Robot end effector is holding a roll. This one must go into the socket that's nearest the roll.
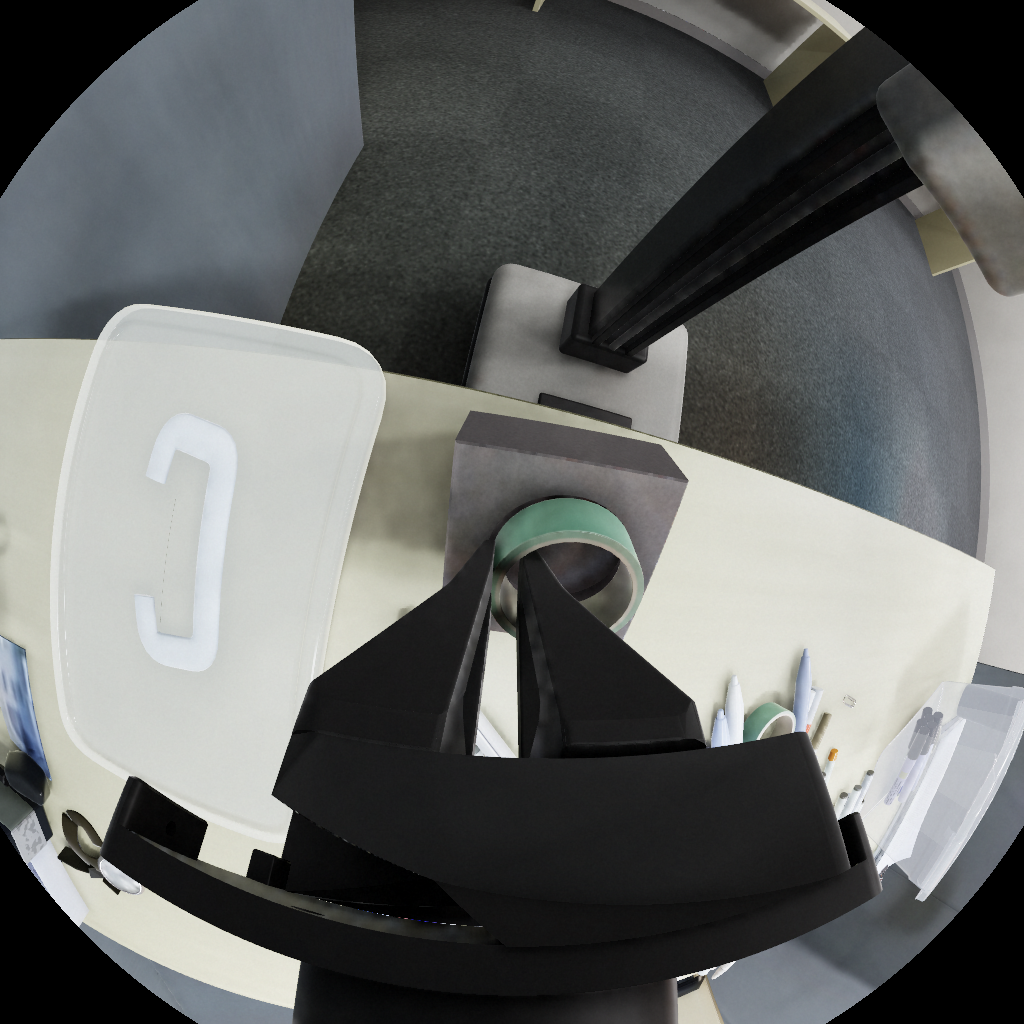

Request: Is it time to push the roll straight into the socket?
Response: No. Shift the roll 2.4 mm farther from the camera. Then slide it straight in.
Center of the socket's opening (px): (559, 560)
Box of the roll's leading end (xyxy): [491, 497, 631, 611]
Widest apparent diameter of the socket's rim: 146 px
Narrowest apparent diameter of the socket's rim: 118 px
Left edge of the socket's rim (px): (486, 567)
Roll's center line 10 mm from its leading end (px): (564, 581)
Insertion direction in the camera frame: [0.04, -0.49, 0.87]
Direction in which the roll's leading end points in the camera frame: [0.02, -0.50, 0.87]
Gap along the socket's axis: 3.2 mm
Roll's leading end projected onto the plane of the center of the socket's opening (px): (561, 554)
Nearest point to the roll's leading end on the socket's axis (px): (559, 566)
